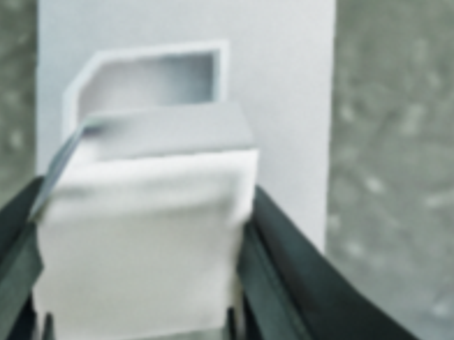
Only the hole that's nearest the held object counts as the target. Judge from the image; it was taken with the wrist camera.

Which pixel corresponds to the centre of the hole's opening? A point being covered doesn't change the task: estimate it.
x=143, y=136

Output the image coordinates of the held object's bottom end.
x=140, y=200

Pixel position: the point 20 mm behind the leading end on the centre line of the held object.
x=138, y=268

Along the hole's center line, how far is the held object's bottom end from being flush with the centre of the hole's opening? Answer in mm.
Hard to tell from nearly end-on: about 30 to 44 mm. A look from the side would settle it.

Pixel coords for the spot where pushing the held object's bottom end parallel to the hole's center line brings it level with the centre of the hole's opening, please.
x=142, y=159

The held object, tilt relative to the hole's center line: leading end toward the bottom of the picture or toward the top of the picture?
Up

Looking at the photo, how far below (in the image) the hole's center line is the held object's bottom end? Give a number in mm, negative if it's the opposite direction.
5.7

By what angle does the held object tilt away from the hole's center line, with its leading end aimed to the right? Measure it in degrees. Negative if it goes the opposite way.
1
